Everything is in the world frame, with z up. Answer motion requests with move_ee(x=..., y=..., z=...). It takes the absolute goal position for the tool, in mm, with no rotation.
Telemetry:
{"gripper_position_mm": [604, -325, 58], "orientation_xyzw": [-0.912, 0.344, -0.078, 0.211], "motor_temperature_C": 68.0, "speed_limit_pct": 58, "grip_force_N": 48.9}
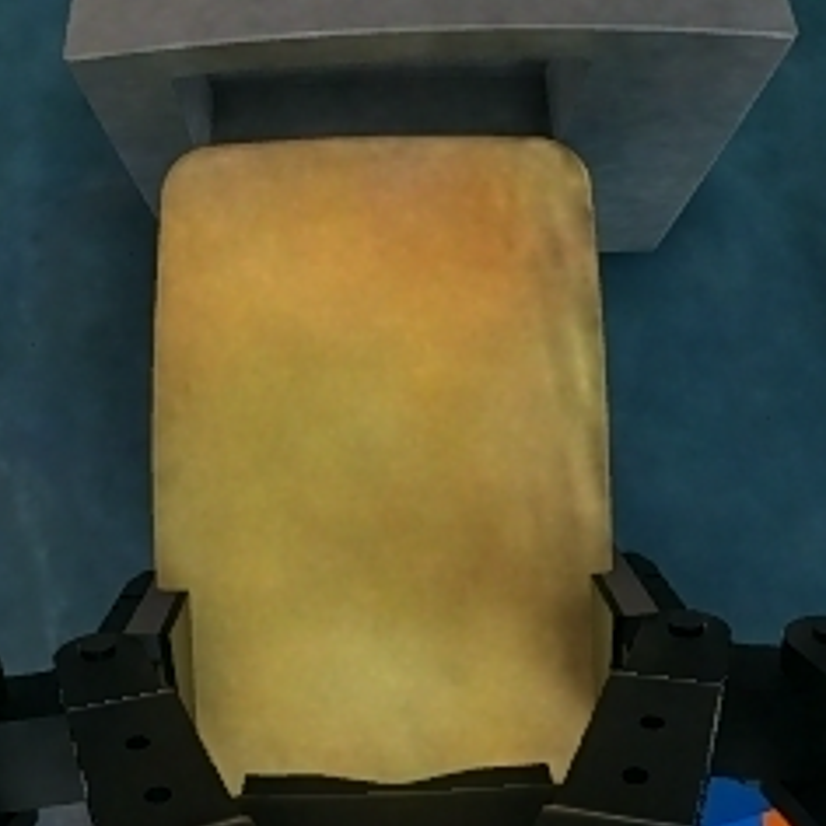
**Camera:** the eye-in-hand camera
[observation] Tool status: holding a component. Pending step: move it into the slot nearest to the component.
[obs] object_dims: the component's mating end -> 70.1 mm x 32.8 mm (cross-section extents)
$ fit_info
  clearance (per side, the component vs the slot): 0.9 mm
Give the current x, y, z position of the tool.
[604, -325, 58]

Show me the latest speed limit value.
58%
